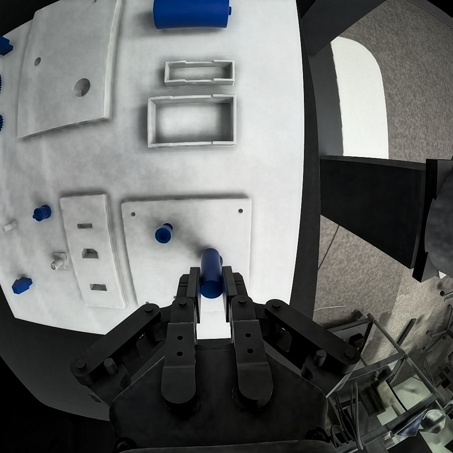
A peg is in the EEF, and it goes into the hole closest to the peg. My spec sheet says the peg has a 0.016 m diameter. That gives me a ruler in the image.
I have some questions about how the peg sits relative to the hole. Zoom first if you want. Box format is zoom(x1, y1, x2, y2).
zoom(160, 240, 260, 340)
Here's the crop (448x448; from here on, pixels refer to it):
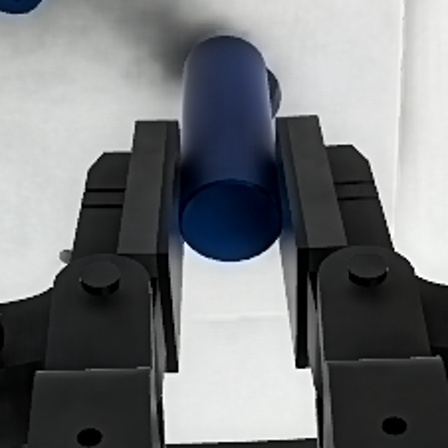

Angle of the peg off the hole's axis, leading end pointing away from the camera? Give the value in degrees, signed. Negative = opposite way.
-4

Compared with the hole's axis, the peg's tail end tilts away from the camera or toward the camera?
Away

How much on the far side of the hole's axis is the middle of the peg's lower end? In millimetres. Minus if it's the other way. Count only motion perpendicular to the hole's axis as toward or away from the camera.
-6.1
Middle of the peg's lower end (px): [225, 71]
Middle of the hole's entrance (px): [236, 97]
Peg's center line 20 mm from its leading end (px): [226, 125]
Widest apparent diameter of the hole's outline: 88 px
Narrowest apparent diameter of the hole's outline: 77 px
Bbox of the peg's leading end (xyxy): [183, 34, 266, 107]
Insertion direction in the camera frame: [-0.08, -0.30, 0.95]
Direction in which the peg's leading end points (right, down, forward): [-0.08, -0.36, 0.93]
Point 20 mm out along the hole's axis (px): [239, 146]
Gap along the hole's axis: 0.7 mm
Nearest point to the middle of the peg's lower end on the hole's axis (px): [236, 99]
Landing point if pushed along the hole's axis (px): [225, 69]
